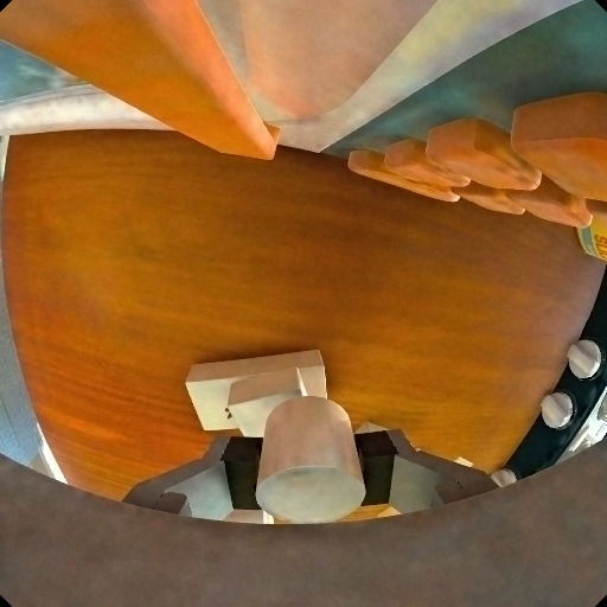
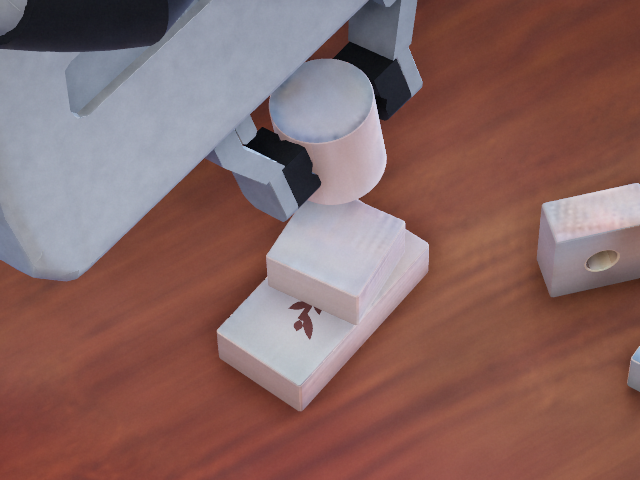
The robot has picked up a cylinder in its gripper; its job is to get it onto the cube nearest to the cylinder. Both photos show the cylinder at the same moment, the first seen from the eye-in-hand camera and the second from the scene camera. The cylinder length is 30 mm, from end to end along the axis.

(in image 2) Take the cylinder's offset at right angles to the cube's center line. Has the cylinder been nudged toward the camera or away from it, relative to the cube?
Away from it

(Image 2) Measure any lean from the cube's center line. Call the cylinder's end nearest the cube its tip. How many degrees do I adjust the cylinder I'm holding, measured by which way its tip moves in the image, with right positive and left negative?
-7°

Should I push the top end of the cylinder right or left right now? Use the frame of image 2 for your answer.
Right
